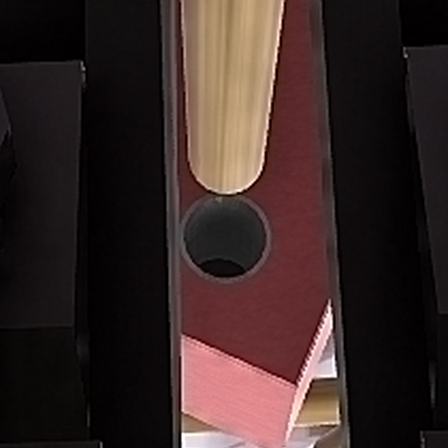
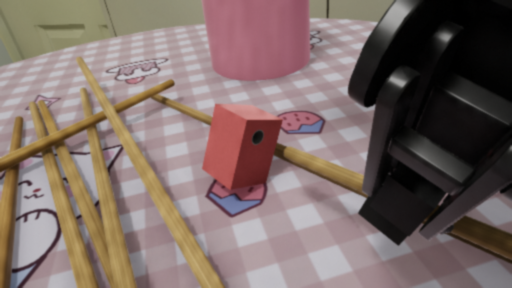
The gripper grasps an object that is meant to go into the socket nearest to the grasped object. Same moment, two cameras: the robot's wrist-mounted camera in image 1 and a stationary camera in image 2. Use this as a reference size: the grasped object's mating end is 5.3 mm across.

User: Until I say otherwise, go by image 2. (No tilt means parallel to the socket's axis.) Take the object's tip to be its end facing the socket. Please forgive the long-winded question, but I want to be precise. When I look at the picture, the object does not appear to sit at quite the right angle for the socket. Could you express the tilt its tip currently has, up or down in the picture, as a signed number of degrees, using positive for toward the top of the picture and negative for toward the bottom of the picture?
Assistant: -4°
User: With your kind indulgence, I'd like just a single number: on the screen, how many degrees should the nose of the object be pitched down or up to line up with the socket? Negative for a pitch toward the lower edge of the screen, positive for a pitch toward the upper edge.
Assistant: +4°
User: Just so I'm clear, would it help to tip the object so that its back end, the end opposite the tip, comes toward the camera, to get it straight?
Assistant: No
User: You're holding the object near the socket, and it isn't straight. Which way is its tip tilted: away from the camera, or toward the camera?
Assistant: away
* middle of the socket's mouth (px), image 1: (225, 237)
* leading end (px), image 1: (226, 162)
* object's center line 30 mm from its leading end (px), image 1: (231, 20)
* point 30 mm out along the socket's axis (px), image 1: (238, 88)
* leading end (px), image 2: (286, 151)
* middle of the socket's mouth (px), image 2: (257, 137)
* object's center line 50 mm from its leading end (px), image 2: (403, 200)
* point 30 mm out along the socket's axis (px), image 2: (309, 165)
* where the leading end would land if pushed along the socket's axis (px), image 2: (258, 136)
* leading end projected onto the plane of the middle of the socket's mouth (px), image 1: (219, 241)
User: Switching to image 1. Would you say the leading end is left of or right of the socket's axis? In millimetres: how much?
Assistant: left, 0.4 mm
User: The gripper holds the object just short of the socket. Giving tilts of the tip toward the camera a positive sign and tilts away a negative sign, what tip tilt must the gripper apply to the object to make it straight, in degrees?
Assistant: +5°
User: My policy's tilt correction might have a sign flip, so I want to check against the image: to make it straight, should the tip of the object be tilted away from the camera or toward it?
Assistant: The tip should be tilted toward the camera.
